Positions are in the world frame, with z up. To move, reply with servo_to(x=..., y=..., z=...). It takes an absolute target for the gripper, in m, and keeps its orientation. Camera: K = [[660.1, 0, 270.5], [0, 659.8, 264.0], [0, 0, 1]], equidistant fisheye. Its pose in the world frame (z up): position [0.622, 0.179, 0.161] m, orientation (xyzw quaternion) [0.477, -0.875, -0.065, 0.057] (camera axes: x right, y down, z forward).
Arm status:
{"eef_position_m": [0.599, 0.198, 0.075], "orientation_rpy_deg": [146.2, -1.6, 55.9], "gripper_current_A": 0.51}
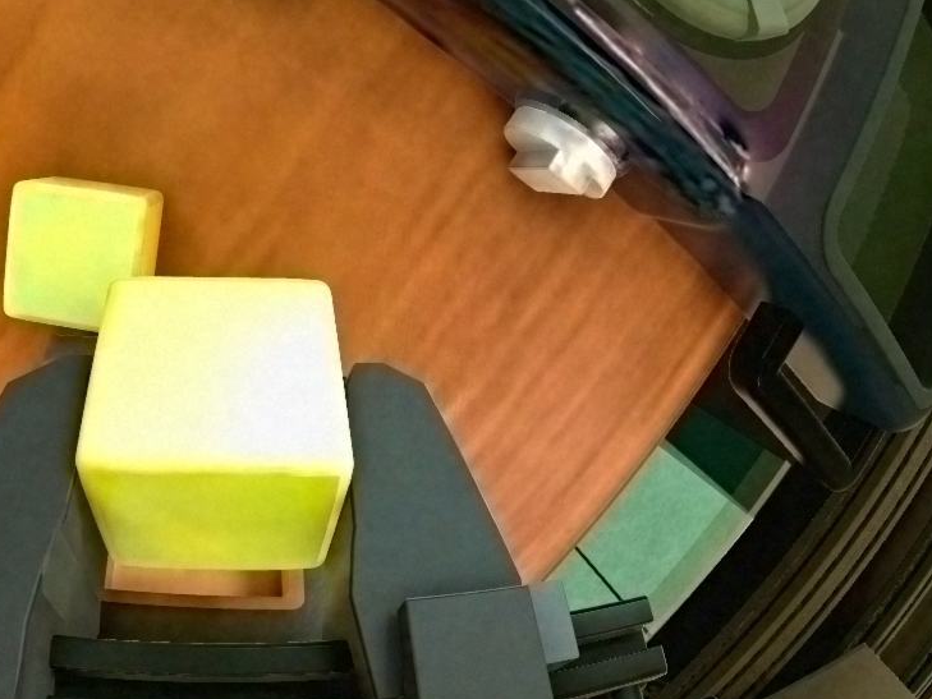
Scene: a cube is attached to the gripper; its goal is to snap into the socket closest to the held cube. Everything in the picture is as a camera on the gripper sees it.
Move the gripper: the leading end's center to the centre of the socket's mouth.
servo_to(x=0.591, y=0.210, z=0.062)
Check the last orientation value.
[146.2, -1.6, 55.9]
